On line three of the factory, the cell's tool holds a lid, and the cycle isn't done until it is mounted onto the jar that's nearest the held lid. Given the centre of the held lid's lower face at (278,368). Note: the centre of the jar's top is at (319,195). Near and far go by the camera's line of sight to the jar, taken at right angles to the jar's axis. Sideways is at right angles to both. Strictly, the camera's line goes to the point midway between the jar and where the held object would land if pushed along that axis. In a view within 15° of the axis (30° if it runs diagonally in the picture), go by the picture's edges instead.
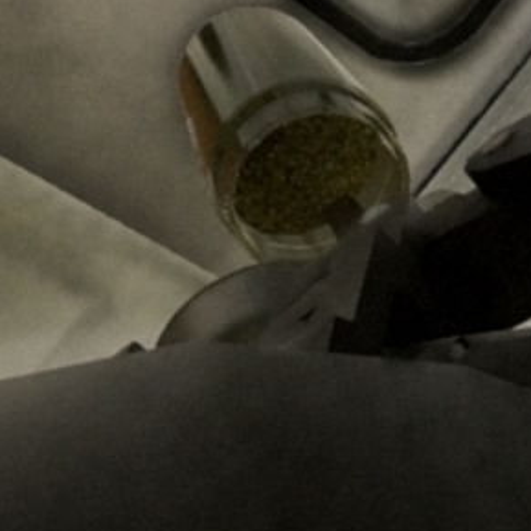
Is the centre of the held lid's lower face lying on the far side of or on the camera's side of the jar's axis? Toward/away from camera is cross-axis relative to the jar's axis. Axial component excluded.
Far side
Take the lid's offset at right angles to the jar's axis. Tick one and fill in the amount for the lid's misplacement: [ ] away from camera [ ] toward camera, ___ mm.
Away from camera, 9.5 mm
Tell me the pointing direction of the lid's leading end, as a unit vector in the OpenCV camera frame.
[-0.18, -0.37, 0.91]
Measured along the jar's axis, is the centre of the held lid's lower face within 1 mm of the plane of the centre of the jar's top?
No
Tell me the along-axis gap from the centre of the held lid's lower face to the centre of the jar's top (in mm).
34.7 mm
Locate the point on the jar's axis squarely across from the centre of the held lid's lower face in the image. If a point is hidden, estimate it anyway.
(368,282)
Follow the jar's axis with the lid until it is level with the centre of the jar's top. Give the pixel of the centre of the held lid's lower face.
(247,268)
